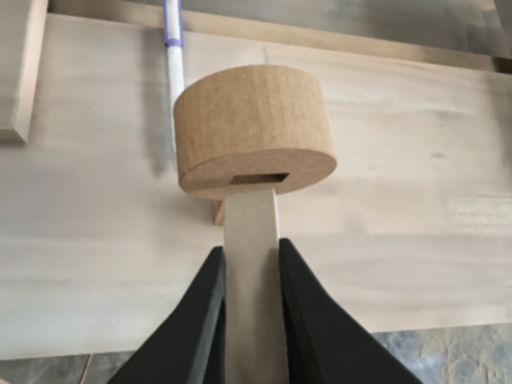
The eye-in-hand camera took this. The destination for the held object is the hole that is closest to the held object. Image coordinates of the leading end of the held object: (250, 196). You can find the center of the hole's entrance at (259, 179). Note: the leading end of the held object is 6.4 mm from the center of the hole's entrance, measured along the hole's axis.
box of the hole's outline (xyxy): [228, 172, 290, 185]

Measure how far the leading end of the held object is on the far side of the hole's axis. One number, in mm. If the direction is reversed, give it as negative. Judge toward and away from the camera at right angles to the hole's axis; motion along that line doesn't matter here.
0
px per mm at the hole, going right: 2.7
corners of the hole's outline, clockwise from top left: (234, 175), (290, 172), (281, 182), (228, 185)
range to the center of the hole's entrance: 13.6 cm
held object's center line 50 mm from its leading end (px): (257, 343)

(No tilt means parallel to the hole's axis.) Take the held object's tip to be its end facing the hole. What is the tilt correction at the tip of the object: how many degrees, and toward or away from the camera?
16° toward the camera

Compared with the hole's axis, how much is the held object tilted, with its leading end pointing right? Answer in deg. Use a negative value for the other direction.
4

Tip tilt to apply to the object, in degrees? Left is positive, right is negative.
+4°

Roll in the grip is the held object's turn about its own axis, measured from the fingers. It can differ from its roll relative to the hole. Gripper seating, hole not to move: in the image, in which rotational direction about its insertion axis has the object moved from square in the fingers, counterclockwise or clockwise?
Counterclockwise

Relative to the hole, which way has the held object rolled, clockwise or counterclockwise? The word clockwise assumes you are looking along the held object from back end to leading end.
counterclockwise

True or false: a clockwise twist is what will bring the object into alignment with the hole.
True
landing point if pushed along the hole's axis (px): (248, 180)
